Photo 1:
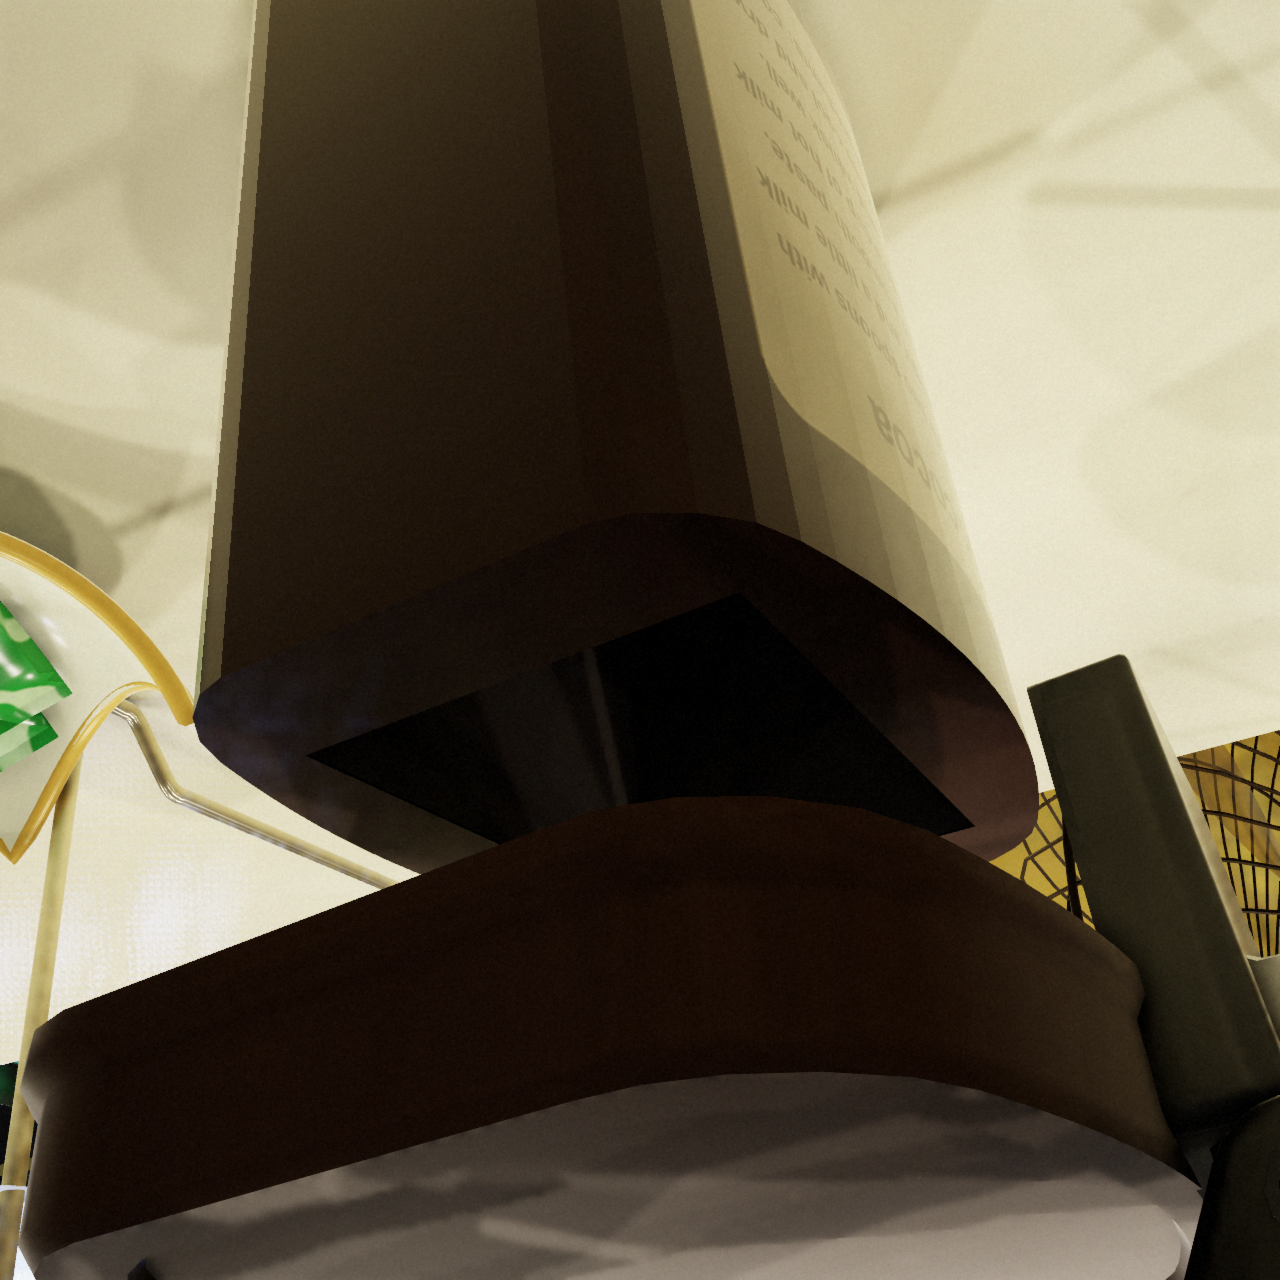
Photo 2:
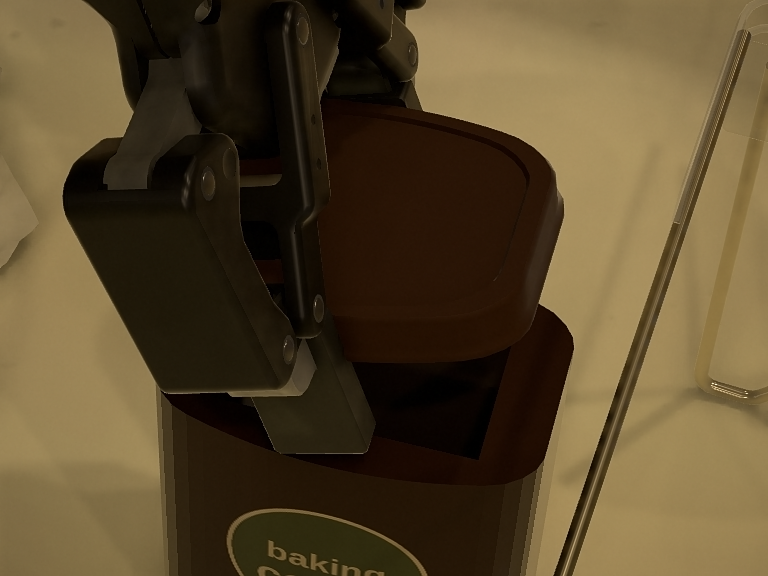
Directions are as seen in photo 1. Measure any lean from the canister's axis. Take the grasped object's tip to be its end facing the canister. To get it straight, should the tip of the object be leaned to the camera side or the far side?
Lean it 8.2° to the camera side.
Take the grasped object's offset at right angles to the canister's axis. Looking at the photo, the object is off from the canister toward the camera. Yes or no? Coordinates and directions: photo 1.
Yes
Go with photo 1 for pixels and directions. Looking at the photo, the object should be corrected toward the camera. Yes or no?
No
